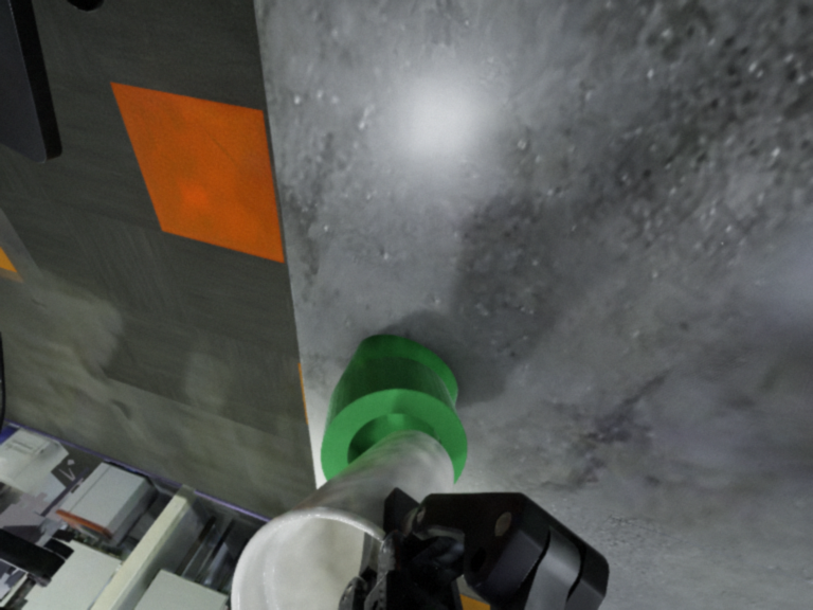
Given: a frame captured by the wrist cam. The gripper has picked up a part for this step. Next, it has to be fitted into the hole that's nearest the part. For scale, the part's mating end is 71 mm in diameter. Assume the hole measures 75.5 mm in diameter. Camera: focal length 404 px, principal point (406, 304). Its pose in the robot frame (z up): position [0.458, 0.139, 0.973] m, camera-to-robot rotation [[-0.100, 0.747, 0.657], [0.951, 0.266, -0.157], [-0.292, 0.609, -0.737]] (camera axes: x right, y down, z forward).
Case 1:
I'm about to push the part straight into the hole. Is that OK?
No. Swing the part's back end 17° right and 18° farther from the camera, pivoting on its leading end. Move the part 11 mm left and 3 mm closer to the camera. Then push it straight in.

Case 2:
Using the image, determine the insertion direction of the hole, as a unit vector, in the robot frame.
[0.43, -0.32, -0.85]

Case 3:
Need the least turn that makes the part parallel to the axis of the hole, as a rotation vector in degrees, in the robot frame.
[-19, 10, -13]

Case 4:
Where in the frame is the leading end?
(411, 471)

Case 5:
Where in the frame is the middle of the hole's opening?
(395, 455)

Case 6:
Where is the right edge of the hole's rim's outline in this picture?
(442, 448)

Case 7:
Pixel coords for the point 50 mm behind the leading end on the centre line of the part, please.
(393, 504)

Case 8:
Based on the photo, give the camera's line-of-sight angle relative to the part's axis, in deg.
27°

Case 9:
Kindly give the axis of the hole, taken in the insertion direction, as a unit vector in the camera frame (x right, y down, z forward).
[-0.10, -0.28, 0.95]

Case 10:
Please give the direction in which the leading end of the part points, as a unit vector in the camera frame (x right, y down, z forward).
[0.24, -0.01, 0.97]

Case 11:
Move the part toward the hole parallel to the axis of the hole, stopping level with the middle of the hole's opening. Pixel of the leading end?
(408, 456)
